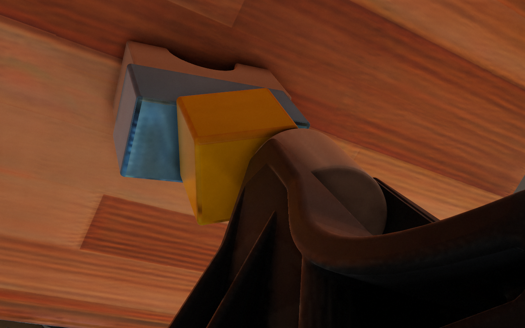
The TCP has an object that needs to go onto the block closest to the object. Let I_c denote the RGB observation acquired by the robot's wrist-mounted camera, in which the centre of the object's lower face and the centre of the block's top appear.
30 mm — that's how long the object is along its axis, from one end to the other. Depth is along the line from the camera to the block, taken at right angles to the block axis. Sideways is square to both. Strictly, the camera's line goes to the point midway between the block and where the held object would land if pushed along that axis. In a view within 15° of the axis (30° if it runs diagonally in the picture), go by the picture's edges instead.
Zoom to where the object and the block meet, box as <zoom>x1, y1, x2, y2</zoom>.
<zoom>210, 40, 490, 320</zoom>
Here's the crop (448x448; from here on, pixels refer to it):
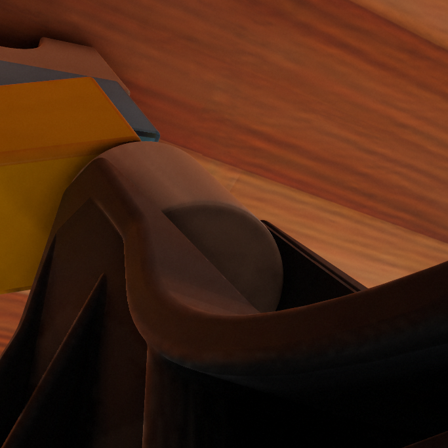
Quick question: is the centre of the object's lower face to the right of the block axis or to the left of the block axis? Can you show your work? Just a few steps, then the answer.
Leading end at [137, 218], block at [61, 222]
Gap along the axis ≈ 4.3 mm
Pushed straight on, it lands at [129, 206]
Its miss has a component of 66.9 px to the right
Scale that way ≈ 5.57 px/mm
Offset = 66.9 / 5.57 = 12.0 mm
Answer: right
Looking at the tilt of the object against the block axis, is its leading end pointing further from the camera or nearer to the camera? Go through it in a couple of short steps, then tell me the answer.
If it were straight, the object would be seen about 39° from end-on
It's seen about 27° from end-on
Its rear end leans 39 - 27 = 12° nearer to the camera, so its leading end points further from the camera
Answer: further
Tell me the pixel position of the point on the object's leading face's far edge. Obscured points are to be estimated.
[172, 279]
